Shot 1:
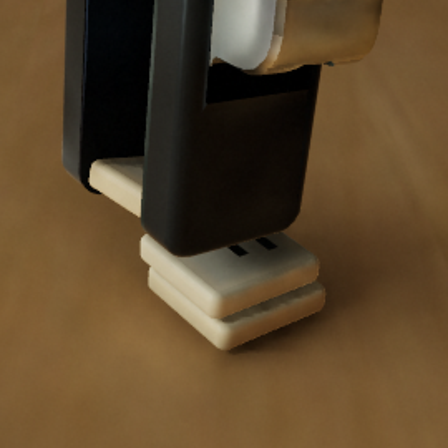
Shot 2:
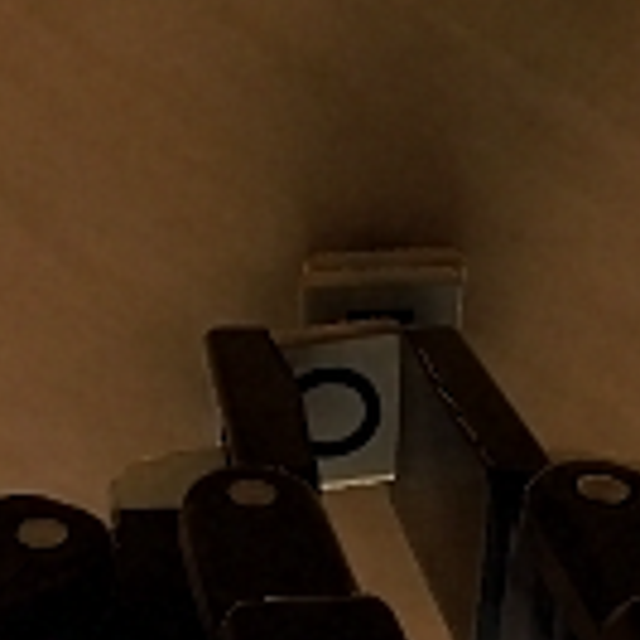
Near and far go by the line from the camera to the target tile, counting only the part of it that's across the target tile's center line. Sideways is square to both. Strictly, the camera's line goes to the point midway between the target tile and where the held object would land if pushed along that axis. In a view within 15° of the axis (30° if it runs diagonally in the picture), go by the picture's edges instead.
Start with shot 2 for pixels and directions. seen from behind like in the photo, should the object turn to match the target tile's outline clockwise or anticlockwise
clockwise

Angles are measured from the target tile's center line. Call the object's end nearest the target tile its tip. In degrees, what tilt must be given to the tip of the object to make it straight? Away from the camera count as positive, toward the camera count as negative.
-9°

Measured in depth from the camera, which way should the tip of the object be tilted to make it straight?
Toward the camera

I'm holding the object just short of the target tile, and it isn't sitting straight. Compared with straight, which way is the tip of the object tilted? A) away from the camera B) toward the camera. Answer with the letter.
A

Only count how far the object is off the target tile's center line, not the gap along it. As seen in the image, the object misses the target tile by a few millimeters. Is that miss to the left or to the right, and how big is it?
To the left, 8.4 mm
